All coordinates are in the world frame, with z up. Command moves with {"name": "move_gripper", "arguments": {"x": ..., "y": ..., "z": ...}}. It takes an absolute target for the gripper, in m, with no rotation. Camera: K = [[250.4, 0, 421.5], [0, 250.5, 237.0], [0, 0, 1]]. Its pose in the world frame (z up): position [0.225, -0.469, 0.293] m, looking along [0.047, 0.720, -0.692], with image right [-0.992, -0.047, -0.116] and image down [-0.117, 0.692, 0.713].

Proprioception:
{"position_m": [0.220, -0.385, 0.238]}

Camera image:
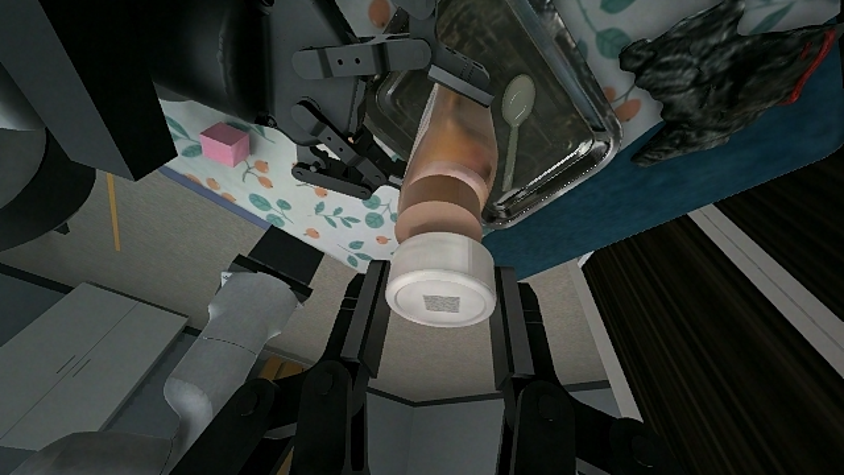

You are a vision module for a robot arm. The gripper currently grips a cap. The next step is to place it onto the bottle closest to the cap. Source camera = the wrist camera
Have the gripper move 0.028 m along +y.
{"name": "move_gripper", "arguments": {"x": 0.220, "y": -0.357, "z": 0.238}}
